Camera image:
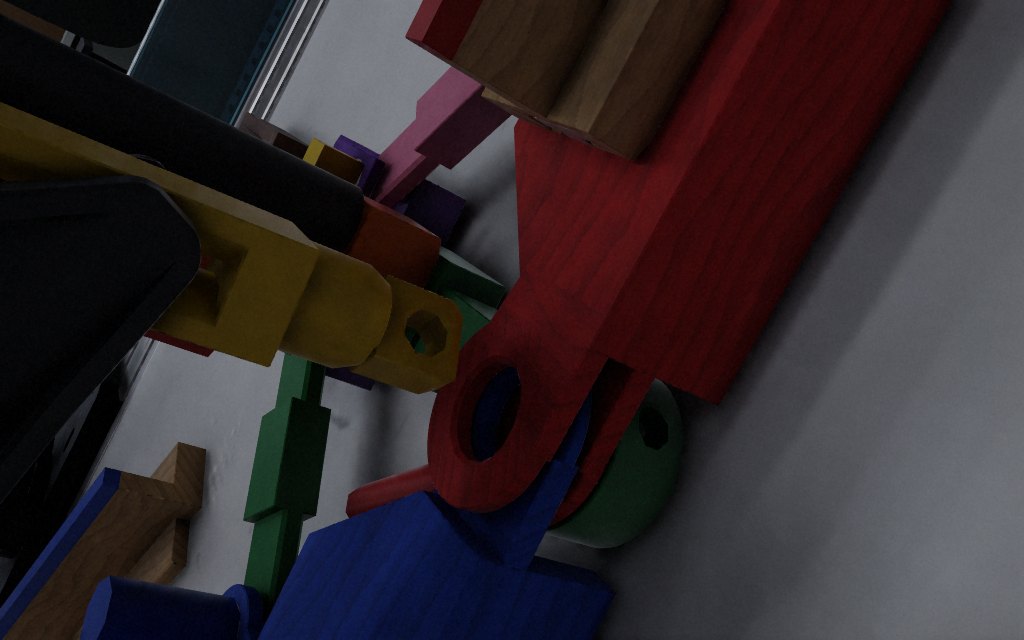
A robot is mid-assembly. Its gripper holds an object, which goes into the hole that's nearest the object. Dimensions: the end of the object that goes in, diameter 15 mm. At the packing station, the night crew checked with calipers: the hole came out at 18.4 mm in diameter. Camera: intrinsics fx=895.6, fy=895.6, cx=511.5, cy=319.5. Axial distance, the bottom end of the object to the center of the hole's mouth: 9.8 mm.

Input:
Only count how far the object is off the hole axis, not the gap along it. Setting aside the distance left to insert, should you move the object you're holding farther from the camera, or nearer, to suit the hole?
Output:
Nearer
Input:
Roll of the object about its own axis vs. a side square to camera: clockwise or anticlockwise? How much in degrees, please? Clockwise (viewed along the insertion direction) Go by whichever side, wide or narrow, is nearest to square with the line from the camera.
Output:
27 deg anticlockwise
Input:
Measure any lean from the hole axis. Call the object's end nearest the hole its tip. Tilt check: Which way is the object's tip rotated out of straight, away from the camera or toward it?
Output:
The tip is rotated 4° toward the camera.
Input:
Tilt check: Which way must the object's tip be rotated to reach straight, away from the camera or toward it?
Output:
The tip must be rotated 4° away from the camera.
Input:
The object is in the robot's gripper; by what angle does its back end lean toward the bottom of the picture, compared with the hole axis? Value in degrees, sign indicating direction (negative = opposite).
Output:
1
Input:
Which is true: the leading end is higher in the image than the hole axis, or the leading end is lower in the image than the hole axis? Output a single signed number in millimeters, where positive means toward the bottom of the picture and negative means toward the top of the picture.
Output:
-7.1
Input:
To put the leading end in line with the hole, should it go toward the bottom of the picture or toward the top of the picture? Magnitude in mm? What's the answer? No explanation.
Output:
7.1 mm down
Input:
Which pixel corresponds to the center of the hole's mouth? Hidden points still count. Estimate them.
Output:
(484, 409)
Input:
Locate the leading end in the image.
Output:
(451, 353)
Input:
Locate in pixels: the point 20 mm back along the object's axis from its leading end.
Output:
(347, 314)
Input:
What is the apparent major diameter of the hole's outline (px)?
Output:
109
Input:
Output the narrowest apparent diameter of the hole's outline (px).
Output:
59
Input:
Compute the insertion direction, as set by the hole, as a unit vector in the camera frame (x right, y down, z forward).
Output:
[0.77, 0.34, 0.54]
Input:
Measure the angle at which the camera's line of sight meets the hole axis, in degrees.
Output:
57
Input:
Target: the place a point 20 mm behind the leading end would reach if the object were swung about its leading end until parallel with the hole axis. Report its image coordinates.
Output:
(351, 313)
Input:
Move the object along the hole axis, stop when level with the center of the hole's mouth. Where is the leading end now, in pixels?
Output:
(495, 370)
